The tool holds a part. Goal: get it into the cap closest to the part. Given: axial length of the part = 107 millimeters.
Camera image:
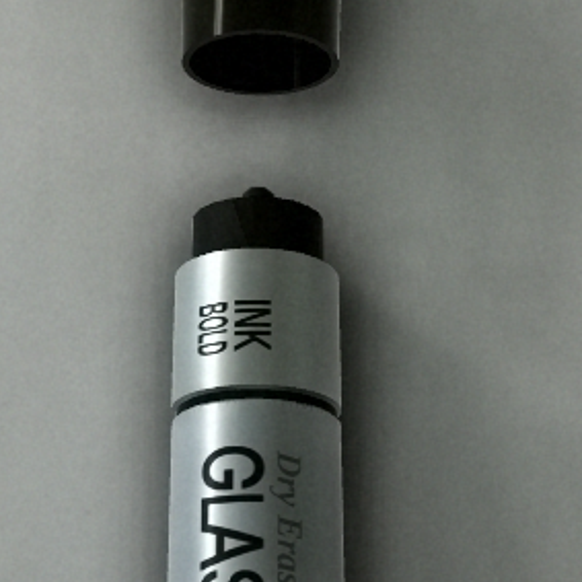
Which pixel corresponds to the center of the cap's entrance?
(260, 63)
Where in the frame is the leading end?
(257, 187)
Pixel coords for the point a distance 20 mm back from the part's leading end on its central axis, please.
(257, 380)
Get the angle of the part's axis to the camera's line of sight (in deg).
66
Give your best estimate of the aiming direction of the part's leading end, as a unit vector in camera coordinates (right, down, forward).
[0.01, -0.86, 0.52]
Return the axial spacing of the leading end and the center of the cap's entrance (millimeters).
11.6
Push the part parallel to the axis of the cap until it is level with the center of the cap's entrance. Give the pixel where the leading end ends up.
(258, 82)
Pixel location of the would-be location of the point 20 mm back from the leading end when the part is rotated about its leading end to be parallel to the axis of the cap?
(256, 383)
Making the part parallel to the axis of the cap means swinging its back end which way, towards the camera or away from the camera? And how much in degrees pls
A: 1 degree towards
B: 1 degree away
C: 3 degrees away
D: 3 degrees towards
C
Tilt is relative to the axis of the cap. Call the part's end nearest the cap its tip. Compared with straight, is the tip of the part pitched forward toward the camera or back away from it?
The tip is pitched back away from the camera.
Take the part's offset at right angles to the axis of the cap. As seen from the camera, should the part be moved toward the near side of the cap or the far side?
near
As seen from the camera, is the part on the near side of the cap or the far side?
far
